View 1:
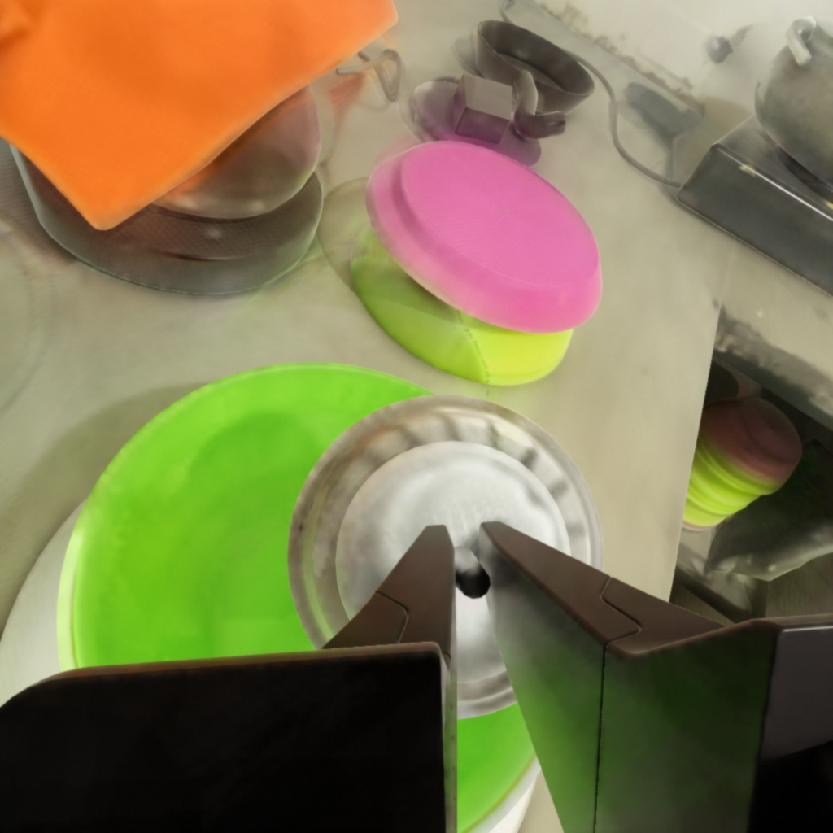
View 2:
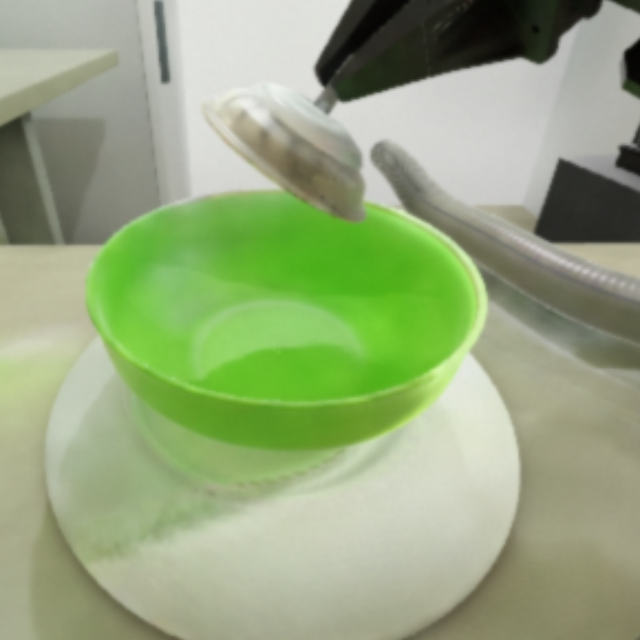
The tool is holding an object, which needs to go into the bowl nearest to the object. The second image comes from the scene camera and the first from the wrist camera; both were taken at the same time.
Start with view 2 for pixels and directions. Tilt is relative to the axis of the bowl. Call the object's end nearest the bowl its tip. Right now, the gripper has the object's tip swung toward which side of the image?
Left
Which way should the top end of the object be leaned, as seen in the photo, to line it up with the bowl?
Left
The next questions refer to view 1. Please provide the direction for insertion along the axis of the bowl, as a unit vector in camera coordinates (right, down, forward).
[-0.35, 0.55, 0.76]
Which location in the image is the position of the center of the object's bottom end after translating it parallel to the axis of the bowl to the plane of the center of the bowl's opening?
[399, 594]
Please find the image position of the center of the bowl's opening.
[355, 559]
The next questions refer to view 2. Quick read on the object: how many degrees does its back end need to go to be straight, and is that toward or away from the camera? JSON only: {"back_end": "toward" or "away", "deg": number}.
{"back_end": "toward", "deg": 3}
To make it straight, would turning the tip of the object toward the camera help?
No
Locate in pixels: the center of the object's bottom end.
[285, 159]
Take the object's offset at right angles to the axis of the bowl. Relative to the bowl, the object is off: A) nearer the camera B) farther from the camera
B
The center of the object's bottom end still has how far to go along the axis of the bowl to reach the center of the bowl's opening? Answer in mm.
38 mm
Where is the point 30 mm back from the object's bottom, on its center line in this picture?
[330, 96]
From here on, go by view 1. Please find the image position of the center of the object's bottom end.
[447, 550]
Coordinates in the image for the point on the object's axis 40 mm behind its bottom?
[469, 577]
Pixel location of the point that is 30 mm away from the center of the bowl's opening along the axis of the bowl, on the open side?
[384, 520]
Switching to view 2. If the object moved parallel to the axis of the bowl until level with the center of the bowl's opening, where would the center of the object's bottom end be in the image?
[282, 240]
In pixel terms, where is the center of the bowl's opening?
[282, 259]
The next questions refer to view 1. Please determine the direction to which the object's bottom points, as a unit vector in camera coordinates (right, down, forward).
[-0.05, 0.12, 0.99]
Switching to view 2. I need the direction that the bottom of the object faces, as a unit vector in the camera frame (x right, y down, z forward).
[-0.55, 0.73, 0.41]
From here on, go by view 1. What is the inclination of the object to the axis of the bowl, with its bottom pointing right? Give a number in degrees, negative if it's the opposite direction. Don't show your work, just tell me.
15
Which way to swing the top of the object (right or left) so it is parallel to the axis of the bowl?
right
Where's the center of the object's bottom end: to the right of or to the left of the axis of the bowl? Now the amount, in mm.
right, 15 mm
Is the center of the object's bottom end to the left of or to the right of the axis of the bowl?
right
